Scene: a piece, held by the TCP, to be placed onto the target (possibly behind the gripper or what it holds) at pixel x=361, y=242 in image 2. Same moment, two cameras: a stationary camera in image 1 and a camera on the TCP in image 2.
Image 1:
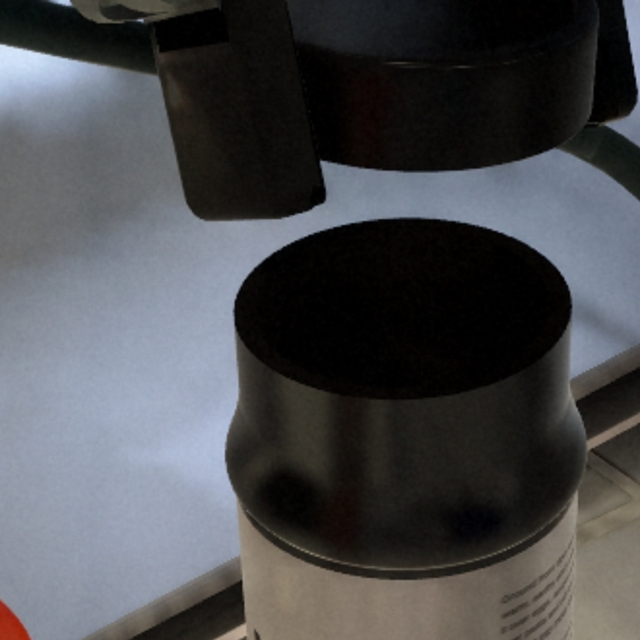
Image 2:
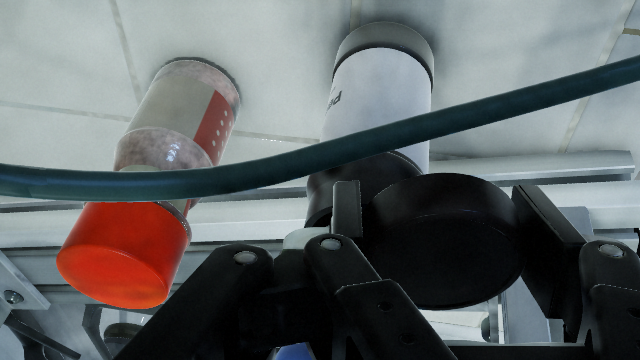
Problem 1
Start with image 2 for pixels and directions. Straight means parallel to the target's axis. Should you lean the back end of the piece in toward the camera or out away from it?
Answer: away
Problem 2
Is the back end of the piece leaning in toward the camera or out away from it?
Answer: toward
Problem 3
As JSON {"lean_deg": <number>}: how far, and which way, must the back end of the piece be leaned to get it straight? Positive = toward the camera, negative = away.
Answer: {"lean_deg": -2}
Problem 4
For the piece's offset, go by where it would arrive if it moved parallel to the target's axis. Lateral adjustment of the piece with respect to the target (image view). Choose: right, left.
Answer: Left
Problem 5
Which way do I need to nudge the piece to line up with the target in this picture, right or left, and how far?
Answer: Left, 23 mm
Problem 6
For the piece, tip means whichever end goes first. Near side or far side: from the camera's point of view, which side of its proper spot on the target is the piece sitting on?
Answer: Near side
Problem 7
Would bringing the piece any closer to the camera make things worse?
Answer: Yes
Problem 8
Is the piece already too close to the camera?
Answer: Yes
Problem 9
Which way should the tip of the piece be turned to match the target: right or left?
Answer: Right
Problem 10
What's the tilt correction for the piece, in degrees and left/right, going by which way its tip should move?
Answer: 6° right
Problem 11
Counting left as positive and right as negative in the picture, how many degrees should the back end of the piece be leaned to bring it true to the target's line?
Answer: 6°
